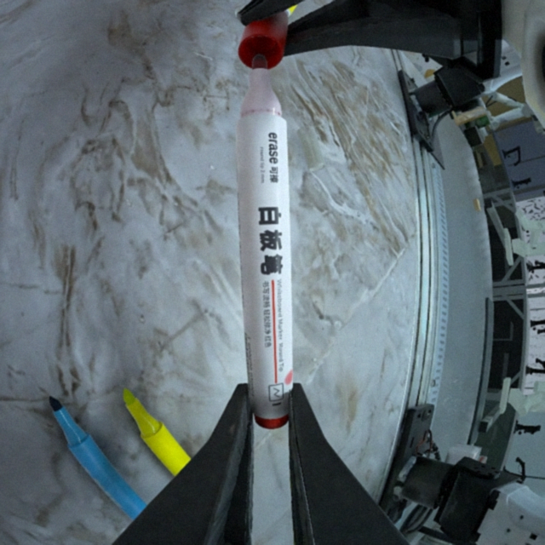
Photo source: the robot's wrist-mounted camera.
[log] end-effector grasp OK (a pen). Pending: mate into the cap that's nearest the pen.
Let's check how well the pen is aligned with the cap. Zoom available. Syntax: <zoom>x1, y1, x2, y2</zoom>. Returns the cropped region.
<zoom>190, 20, 320, 150</zoom>
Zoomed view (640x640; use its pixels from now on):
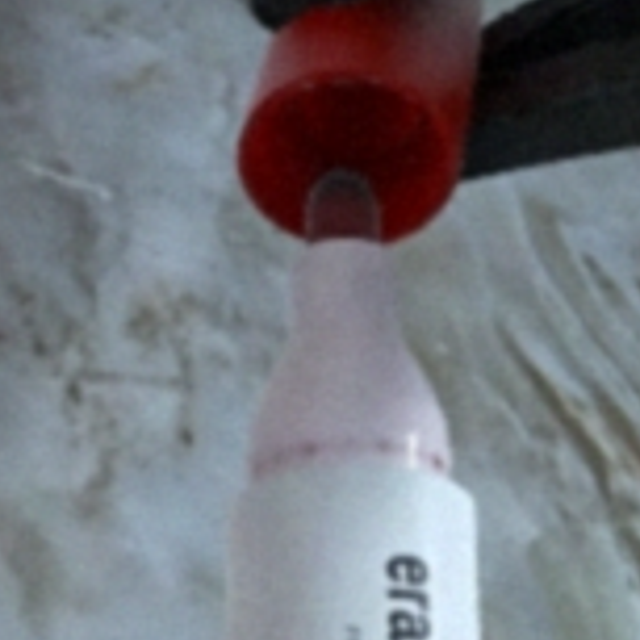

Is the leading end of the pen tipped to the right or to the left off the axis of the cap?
Left

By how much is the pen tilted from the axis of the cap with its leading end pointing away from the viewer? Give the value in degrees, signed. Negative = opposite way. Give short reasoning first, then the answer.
If it were straight, the pen would be seen about 27° from end-on
It's seen about 55° from end-on
Its tail end leans 55 - 27 = 28° away from the viewer, so its leading end points toward the viewer
Answer: -28

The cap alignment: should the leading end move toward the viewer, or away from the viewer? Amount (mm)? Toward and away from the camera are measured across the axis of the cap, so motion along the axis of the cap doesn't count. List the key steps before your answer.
Leading end at (341, 173), cap at (347, 163)
Gap along the axis ≈ 2.8 mm
Pushed straight in, it lands at (345, 157)
Its miss has a component of 5.1 px toward the viewer
Scale that way ≈ 11.7 px/mm
Offset = 5.1 / 11.7 = 0.4 mm
Answer: Away, 0.4 mm
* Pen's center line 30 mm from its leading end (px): (350, 558)
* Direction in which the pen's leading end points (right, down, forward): [-0.03, -0.98, -0.20]
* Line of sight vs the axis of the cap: 27 degrees
